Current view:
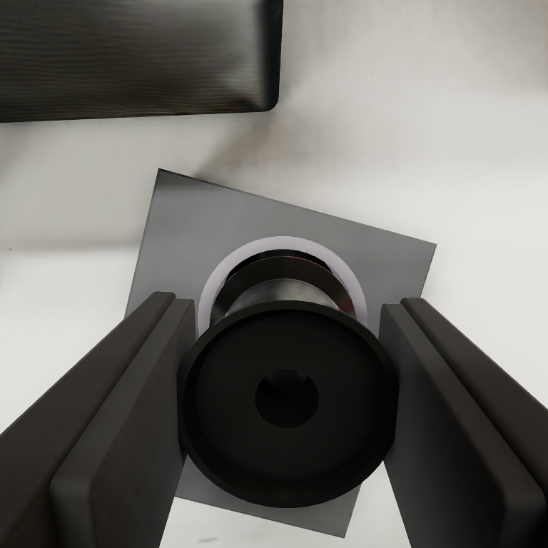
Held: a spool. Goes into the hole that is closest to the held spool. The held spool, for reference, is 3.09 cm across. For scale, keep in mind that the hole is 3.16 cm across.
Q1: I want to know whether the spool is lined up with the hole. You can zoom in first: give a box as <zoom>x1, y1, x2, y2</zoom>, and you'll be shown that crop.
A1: <zoom>160, 190, 420, 450</zoom>
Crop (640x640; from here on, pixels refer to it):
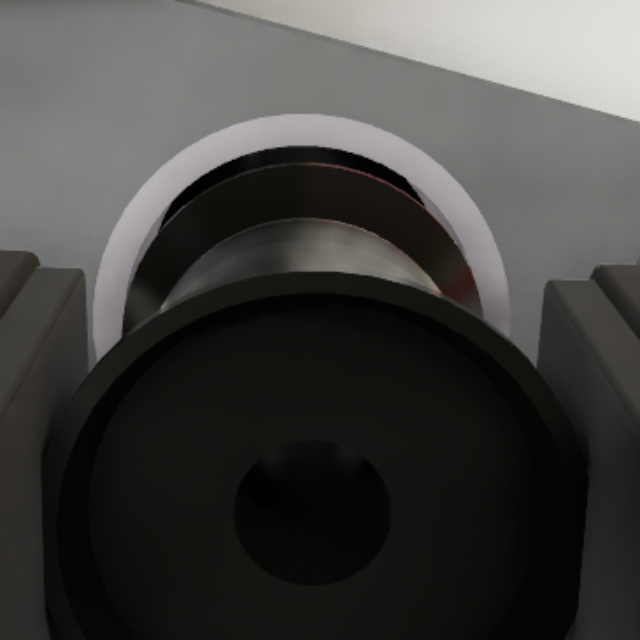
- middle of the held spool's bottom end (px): (302, 339)
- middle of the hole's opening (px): (301, 323)
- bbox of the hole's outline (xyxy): [124, 145, 479, 493]
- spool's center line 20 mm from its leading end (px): (308, 435)
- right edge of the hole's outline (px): (479, 322)
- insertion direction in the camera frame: [0.00, -0.12, 0.99]
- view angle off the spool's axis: 19 deg

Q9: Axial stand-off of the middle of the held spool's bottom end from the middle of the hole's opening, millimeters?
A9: Can't tell exactly when looking along the axis: about 0 to 7 mm. A look from the side would settle it.
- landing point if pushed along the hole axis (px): (302, 331)
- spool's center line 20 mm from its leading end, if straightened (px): (310, 411)
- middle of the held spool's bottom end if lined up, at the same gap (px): (302, 330)

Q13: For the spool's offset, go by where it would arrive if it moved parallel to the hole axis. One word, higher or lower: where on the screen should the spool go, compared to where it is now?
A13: higher

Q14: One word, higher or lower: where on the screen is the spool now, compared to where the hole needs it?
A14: lower

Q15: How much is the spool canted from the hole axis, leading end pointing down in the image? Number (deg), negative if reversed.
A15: -5

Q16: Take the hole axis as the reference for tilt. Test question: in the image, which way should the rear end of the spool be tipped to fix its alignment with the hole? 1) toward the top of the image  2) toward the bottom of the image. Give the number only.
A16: 1

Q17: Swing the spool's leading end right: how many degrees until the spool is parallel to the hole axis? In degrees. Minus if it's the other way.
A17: 0
